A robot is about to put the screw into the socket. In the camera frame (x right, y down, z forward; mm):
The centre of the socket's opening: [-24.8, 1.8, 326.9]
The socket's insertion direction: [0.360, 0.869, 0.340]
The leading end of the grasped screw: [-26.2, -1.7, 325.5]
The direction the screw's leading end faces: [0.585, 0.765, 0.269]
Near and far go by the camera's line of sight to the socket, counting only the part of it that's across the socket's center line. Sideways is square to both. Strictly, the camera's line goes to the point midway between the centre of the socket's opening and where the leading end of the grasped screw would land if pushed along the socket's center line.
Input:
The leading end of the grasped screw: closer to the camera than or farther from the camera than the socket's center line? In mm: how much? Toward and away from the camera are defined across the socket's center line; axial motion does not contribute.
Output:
0.1 mm closer
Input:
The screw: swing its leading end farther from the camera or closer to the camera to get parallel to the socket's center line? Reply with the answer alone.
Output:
Farther
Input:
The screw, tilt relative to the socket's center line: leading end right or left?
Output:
Right
